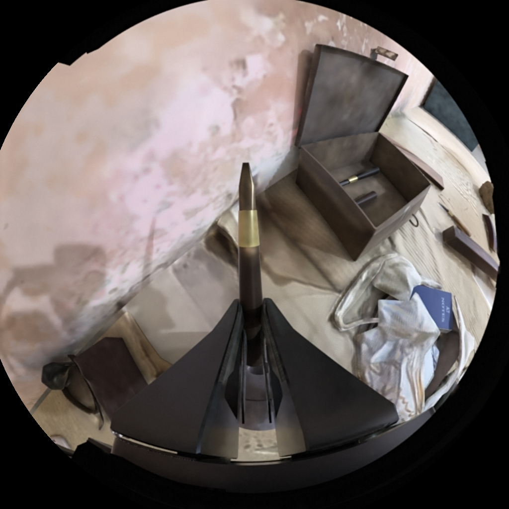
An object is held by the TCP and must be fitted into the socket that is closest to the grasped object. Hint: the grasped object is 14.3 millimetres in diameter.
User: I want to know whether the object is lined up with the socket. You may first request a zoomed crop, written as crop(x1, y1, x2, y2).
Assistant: crop(160, 280, 310, 430)
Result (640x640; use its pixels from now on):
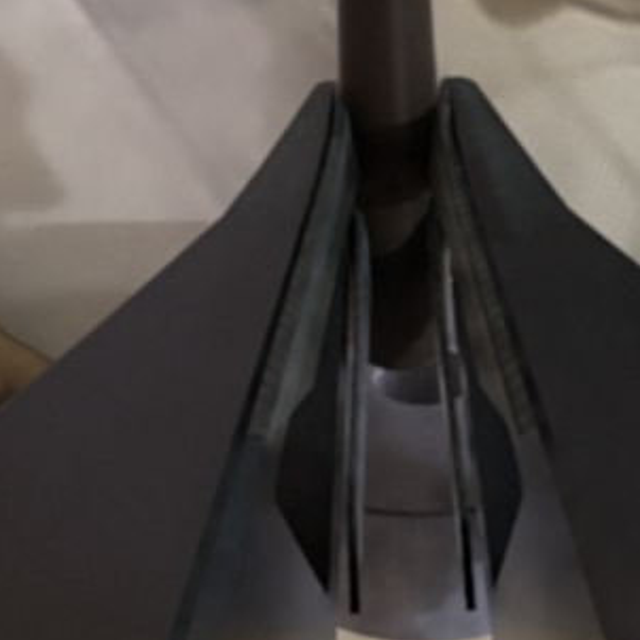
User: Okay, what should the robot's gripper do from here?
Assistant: Swing the object's back end 12 degrees away from the camera, pivoting on its leading end. Move the object 3.4 mm right and 2.3 mm away from the camera. Then slide it straight in.
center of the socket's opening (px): (424, 375)
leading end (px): (400, 341)
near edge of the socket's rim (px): (426, 405)
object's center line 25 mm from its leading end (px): (393, 208)
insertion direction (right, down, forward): [0.03, 1.00, 0.05]
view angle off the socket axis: 53 degrees
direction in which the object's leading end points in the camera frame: [0.03, 0.96, 0.26]
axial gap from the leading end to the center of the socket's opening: 8.3 mm
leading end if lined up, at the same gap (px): (423, 331)
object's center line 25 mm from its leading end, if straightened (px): (393, 187)
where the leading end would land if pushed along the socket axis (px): (402, 384)
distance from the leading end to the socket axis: 4.1 mm
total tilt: 12 degrees
